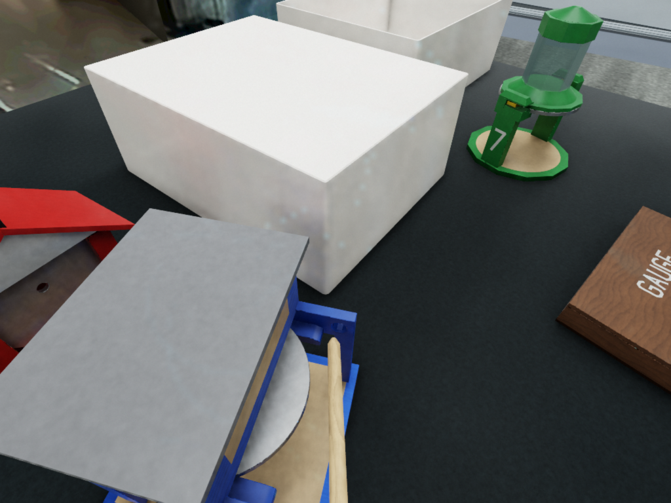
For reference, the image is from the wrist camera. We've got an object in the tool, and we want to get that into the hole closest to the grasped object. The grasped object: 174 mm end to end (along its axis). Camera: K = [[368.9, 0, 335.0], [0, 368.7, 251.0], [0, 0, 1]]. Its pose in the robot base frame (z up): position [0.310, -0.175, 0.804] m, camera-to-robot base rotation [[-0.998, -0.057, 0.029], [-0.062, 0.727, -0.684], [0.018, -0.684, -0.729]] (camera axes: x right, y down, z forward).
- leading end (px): (333, 338)
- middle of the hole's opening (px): (339, 327)
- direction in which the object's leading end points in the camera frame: [-0.03, -0.54, 0.84]
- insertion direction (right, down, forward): [0.23, -0.71, 0.66]
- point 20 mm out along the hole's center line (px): (332, 353)
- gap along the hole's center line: 15 mm
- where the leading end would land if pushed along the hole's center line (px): (338, 320)

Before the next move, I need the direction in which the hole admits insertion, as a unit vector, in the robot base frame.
[-0.17, -0.99, 0.01]

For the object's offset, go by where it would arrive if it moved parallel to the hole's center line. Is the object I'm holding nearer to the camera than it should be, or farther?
It's nearer than it should be.

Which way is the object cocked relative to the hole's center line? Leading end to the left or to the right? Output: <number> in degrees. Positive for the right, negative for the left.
-12.4

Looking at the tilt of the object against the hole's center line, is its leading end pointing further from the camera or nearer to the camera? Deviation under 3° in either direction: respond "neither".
further

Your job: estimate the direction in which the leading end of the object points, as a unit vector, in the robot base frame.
[0.08, -0.97, -0.24]

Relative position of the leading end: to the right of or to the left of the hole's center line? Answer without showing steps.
left
